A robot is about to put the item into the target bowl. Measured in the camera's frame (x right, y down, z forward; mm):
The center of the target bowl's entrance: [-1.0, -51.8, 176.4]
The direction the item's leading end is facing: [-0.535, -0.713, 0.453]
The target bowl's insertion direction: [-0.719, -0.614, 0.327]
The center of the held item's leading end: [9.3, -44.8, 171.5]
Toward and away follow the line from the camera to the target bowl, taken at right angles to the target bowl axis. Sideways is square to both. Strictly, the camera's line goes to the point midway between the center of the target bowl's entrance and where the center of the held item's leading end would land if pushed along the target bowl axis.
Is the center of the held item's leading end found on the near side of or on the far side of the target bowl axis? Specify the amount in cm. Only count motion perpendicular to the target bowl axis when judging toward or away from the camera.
0.02 cm to the near side
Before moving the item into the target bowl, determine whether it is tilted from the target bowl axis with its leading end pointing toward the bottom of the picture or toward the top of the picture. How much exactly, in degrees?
9° up
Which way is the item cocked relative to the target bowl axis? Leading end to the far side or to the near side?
far side
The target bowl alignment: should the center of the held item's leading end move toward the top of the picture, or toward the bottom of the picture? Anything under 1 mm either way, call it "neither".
down
